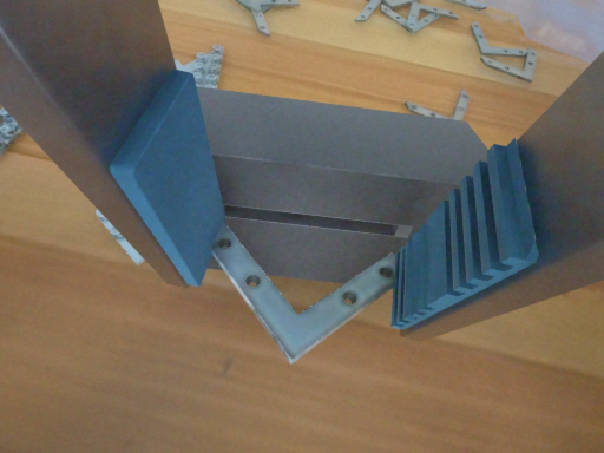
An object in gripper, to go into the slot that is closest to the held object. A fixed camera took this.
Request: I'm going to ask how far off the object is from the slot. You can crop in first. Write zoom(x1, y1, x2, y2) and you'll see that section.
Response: zoom(180, 140, 480, 440)
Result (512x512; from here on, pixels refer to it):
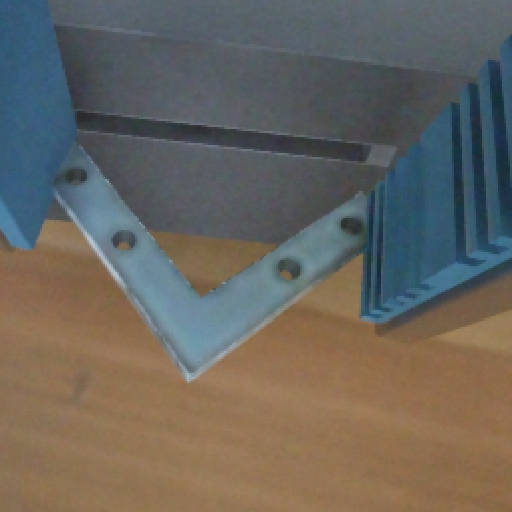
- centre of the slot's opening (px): (221, 137)
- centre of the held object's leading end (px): (218, 169)
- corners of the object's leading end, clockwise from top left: (68, 137), (368, 191), (364, 199), (68, 146)
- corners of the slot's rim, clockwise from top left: (70, 109), (373, 145), (365, 163), (71, 129)
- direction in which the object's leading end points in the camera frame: [0.11, -0.71, 0.70]
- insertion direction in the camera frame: [0.05, -0.67, 0.74]
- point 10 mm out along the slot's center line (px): (219, 177)
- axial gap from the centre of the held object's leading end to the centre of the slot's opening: 7.9 mm
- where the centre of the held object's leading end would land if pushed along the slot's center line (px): (219, 137)

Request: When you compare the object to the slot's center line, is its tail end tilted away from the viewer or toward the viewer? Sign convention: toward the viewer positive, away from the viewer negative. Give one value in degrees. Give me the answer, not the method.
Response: -3

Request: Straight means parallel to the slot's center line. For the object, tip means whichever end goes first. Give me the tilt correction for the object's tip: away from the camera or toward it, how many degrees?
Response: Away from the camera, 3°

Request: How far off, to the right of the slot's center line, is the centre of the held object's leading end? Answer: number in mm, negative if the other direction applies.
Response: -0.3

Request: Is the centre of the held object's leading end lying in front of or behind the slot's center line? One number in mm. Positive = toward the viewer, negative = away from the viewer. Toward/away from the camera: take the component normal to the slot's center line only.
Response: -0.2

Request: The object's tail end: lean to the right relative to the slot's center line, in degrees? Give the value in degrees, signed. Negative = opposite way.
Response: -3

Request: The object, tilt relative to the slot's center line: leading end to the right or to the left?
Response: right

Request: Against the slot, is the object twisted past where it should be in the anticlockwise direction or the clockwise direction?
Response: clockwise

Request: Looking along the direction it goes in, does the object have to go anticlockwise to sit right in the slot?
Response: Yes
